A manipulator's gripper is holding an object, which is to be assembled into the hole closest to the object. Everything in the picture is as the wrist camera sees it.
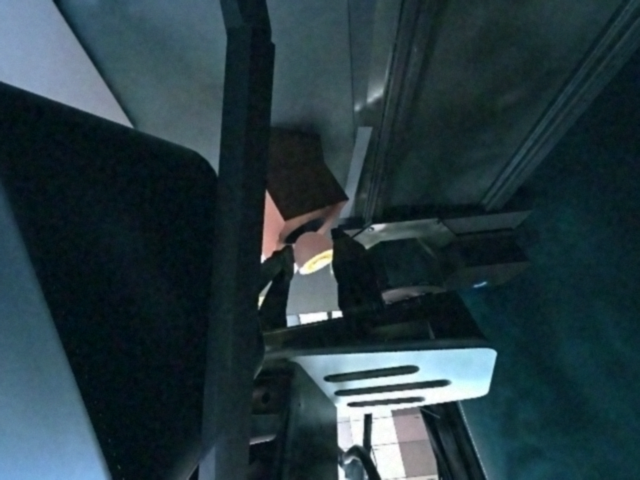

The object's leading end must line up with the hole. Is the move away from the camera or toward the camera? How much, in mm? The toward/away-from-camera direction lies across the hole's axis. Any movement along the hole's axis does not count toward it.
Unclear from this view: somewhere between 11.0 mm toward and 2.0 mm away. A closer look or another angle would help.
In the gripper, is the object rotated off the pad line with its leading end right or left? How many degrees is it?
left, 20°
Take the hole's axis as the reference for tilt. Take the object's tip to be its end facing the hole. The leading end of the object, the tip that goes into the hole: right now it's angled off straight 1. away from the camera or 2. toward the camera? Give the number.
1
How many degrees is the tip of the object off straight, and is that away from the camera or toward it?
9°, away from the camera
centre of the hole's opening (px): (305, 232)
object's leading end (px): (303, 235)
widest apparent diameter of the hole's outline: 45 px
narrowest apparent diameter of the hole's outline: 13 px
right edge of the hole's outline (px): (324, 220)
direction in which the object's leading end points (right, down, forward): [-0.48, -0.79, 0.37]
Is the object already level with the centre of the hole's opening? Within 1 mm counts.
yes
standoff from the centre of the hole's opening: 0.8 mm
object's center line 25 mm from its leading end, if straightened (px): (317, 259)
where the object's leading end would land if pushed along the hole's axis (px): (303, 234)
